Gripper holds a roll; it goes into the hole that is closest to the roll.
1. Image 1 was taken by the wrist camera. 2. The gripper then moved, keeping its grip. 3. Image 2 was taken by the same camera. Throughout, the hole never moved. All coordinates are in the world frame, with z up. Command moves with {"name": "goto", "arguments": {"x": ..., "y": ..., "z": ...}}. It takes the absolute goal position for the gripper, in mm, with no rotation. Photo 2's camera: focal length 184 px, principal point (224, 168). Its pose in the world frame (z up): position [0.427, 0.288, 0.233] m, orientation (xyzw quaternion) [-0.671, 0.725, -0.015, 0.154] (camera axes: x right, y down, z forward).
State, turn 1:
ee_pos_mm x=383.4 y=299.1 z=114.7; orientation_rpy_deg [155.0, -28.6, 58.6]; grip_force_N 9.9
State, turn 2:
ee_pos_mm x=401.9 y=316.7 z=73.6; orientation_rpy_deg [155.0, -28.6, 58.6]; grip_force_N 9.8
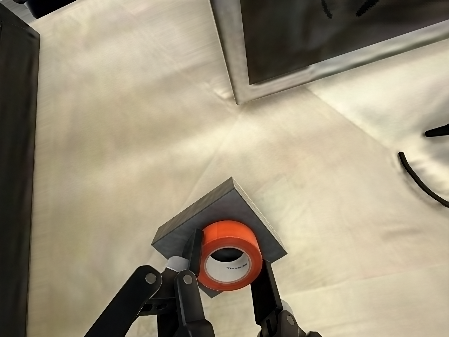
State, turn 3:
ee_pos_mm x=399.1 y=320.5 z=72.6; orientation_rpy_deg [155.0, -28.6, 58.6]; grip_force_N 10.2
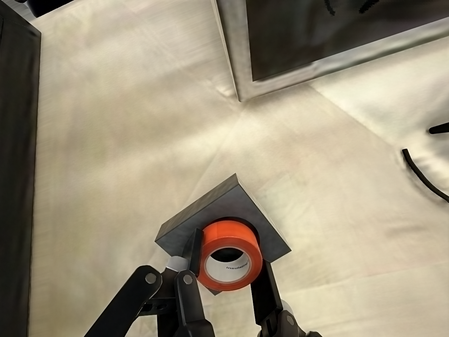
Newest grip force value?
10.2 N

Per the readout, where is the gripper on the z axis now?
72.6 mm

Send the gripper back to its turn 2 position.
{"name": "goto", "arguments": {"x": 401.9, "y": 316.7, "z": 73.6}}
